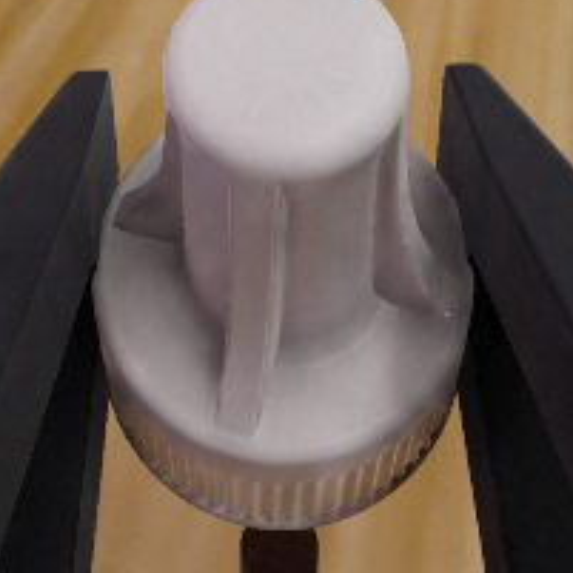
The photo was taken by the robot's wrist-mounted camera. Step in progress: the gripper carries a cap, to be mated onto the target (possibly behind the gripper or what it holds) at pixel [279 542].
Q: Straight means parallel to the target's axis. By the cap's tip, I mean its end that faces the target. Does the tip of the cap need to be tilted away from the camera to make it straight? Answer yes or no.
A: no
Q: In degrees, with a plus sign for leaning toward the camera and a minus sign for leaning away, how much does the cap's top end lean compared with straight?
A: +16°
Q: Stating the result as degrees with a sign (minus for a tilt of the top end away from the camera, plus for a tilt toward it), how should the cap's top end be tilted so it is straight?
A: -16°
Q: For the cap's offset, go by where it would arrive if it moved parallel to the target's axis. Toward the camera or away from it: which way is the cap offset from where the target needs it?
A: Away
